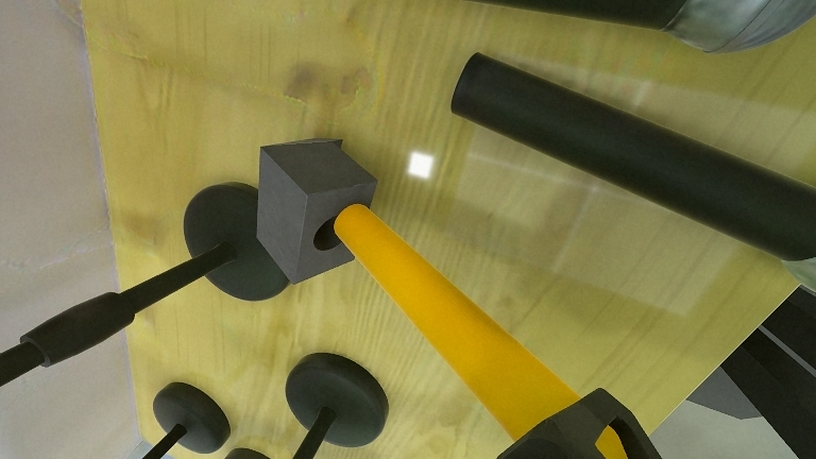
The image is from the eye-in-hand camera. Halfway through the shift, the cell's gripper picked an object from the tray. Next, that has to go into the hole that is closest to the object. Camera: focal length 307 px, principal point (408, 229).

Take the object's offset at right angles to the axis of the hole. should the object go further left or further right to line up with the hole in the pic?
further left
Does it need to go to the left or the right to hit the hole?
left
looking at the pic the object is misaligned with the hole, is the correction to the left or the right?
to the left
